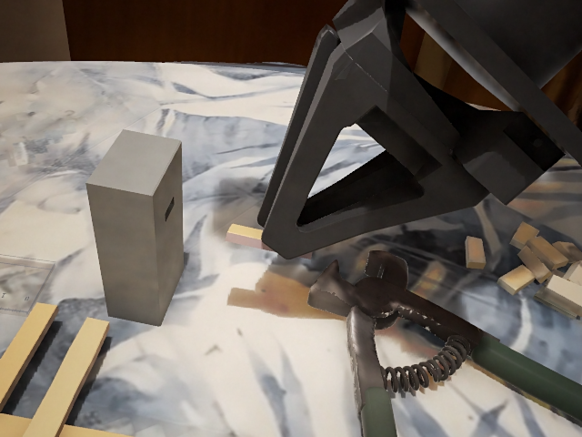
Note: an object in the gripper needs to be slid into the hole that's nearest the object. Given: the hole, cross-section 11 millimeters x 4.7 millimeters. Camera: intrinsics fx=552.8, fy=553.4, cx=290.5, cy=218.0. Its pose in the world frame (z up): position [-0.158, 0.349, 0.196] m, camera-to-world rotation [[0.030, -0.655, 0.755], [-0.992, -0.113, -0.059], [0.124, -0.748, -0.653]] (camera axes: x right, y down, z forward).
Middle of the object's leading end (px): [227, 231]
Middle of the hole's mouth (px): [169, 209]
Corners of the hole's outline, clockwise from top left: [173, 195], [174, 204], [165, 222], [164, 213]
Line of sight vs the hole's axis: 75.8°
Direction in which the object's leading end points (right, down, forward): [-0.97, -0.22, -0.10]
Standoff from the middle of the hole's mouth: 23 mm
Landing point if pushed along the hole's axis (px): [170, 220]
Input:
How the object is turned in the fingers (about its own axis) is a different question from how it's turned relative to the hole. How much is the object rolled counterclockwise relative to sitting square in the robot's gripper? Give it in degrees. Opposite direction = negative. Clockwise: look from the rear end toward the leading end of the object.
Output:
-8.7
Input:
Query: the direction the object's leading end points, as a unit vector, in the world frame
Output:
[0.04, 0.99, 0.11]
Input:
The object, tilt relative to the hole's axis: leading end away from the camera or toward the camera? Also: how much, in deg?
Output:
Toward, 7.7°
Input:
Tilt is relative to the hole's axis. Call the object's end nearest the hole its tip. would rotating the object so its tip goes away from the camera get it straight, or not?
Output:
yes
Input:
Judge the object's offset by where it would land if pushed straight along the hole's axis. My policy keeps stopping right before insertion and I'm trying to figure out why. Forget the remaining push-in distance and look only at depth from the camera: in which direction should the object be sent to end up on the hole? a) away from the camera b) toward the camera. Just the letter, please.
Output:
b
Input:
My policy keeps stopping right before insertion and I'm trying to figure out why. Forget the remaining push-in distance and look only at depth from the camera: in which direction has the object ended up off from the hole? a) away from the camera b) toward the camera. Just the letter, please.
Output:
a
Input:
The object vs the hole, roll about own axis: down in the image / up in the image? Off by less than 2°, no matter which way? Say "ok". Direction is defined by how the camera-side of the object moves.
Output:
Up
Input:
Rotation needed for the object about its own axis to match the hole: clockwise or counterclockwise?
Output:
Counterclockwise
